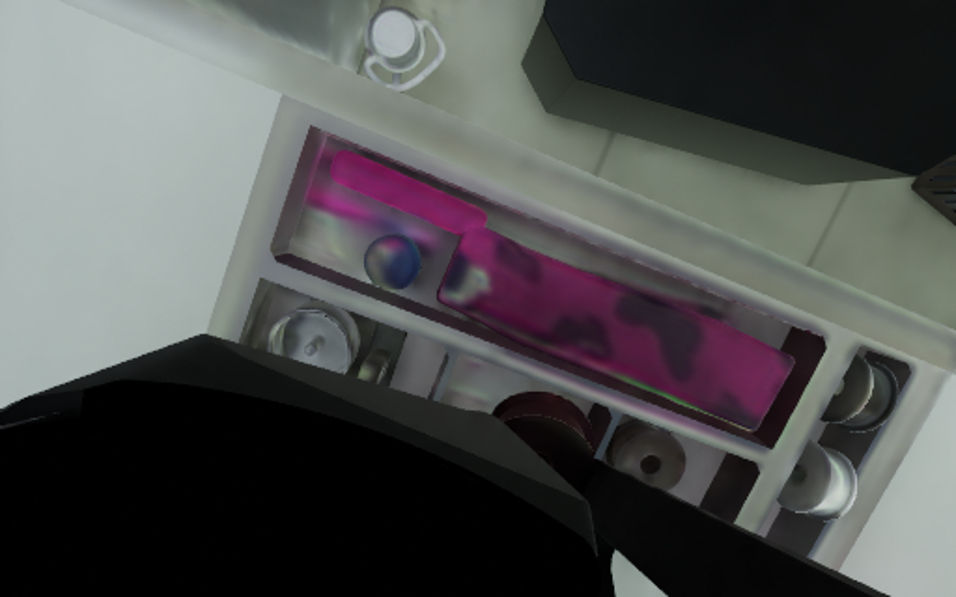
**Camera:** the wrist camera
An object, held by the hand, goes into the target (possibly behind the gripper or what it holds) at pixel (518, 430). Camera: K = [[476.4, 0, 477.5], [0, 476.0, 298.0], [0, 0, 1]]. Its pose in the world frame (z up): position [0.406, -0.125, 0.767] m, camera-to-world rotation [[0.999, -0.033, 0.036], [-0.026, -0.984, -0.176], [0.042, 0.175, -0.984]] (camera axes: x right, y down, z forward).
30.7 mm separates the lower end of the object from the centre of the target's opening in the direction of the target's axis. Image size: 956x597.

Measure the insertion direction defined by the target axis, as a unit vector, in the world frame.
[0.00, 0.00, -1.00]
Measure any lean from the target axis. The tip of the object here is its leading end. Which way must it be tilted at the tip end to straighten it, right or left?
left
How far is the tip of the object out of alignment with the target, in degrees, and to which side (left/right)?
15 degrees, right
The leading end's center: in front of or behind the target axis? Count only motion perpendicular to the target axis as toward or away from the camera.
In front
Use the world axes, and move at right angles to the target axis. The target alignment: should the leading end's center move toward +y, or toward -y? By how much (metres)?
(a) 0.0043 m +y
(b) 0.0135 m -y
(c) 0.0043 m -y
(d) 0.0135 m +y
b
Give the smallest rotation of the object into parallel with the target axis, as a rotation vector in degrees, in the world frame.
[-11, 13, 0]
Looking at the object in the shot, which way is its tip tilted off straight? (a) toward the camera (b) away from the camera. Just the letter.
a
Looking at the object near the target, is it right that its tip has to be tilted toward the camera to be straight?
No
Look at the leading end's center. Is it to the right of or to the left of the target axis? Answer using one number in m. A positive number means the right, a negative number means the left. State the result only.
0.0040
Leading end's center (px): (538, 436)
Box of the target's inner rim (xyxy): [419, 351, 616, 504]
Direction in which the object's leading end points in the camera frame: [0.17, -0.35, 0.92]
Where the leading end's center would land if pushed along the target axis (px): (518, 381)
